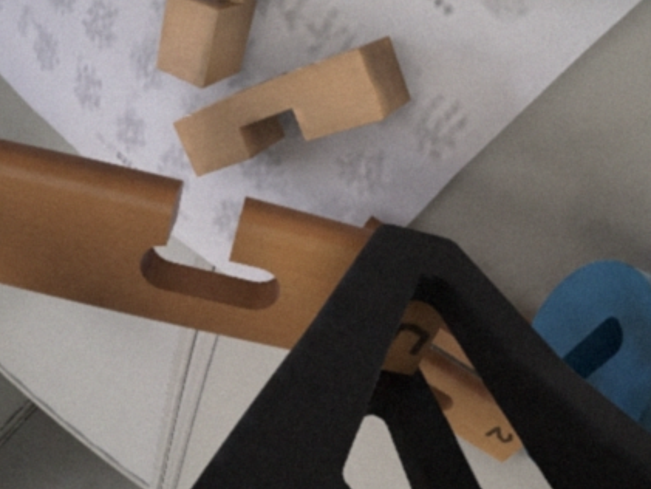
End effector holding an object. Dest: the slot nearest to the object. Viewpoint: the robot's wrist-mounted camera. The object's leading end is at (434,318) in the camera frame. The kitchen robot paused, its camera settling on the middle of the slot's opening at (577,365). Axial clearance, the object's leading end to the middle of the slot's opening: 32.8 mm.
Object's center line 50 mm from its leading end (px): (175,256)
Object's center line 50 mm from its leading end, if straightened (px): (180,237)
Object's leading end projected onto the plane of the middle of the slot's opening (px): (564,360)

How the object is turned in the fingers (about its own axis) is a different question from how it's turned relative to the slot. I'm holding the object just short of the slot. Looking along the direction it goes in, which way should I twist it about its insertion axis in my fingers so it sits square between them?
Clockwise

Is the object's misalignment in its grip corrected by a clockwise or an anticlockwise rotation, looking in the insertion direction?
Clockwise

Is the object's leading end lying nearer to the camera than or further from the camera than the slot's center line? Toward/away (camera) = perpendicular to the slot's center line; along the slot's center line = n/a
Further

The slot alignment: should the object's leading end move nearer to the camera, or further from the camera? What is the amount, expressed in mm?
Nearer, 5 mm

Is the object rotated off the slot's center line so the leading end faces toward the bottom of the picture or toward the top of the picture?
Up

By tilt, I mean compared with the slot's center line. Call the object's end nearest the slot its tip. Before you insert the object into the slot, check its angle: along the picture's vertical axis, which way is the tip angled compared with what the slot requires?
Up

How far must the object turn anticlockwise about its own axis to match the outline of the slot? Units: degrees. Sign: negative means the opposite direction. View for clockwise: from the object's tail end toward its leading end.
-11

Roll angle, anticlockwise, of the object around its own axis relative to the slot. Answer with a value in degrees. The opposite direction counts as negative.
11

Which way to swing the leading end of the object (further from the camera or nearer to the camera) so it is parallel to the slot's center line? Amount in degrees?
Further, 1 degree

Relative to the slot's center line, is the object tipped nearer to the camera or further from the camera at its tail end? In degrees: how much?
Further, 1 degree
